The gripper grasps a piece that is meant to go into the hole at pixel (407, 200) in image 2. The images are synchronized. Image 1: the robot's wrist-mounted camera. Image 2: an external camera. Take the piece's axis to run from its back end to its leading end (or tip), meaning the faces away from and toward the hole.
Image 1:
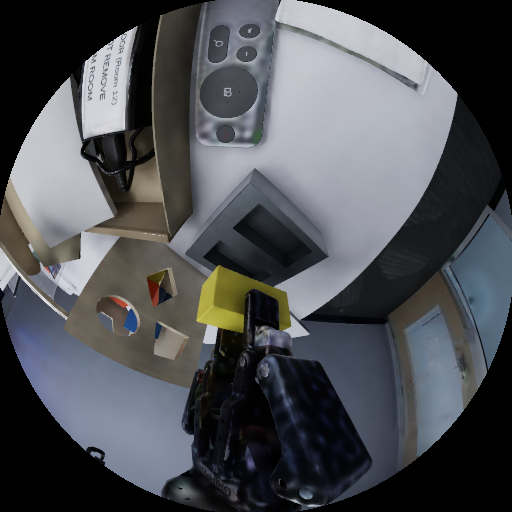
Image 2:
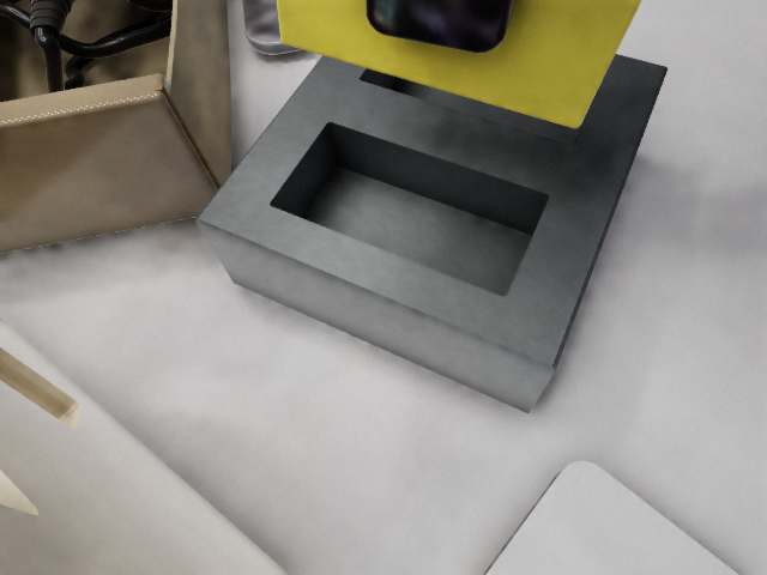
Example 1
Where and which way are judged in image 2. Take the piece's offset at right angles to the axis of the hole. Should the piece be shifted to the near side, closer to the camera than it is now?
Yes
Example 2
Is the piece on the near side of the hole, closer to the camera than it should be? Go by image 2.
No
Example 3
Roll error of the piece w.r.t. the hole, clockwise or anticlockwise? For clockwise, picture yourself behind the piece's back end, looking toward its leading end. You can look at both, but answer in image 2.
Anticlockwise
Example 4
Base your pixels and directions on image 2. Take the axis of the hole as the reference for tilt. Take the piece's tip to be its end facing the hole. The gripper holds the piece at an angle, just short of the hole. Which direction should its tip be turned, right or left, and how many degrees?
Right, 6.9 degrees
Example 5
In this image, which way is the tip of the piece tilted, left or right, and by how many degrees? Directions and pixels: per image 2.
Left, 6.9 degrees
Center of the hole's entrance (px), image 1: x=237, y=266
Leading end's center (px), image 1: x=245, y=289
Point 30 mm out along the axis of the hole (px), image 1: x=231, y=294
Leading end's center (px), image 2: x=445, y=42
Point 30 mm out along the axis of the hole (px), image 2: x=403, y=102
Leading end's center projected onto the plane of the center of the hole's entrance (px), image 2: x=440, y=151
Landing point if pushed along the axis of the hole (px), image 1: x=250, y=258
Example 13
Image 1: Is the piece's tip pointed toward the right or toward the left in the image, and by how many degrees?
Toward the left, 7.1°
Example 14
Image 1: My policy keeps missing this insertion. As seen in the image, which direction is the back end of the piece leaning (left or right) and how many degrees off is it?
Right, 7.1 degrees
